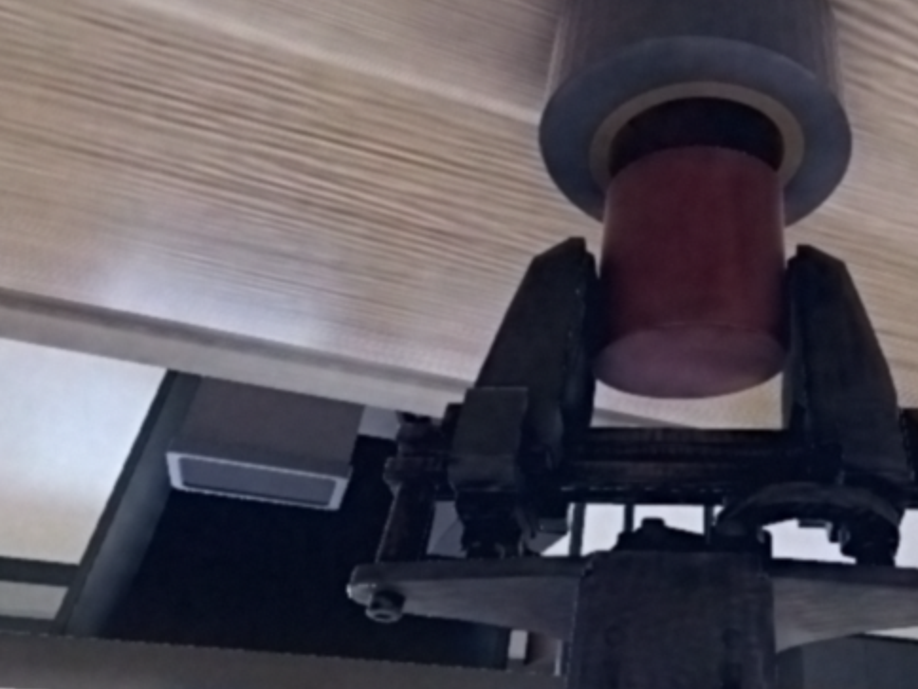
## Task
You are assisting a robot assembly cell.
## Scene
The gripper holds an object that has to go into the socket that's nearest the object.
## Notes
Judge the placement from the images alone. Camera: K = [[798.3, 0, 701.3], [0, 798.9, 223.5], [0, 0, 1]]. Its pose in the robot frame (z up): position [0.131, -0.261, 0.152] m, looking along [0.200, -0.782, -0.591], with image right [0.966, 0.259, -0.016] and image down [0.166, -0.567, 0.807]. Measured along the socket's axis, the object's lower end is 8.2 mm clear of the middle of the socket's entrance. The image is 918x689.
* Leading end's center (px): (693, 197)
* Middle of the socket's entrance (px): (695, 159)
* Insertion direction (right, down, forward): [0.02, -0.81, 0.59]
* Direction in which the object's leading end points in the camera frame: [0.02, -0.85, 0.53]
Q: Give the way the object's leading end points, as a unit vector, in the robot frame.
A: [-0.02, 0.07, -1.00]
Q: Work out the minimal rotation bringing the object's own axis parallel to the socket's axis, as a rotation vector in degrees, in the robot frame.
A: [-4, -1, 0]
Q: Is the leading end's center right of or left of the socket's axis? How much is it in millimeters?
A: Left, 0.2 mm
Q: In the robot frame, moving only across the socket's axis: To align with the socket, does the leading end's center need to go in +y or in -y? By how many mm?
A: +y, 3.6 mm
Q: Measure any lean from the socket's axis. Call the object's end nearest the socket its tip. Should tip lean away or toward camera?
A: away
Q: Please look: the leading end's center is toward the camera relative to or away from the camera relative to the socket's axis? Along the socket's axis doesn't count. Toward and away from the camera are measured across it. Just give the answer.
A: Away
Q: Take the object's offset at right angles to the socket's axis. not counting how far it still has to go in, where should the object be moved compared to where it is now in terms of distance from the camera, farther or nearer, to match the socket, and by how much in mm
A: nearer, 3.6 mm
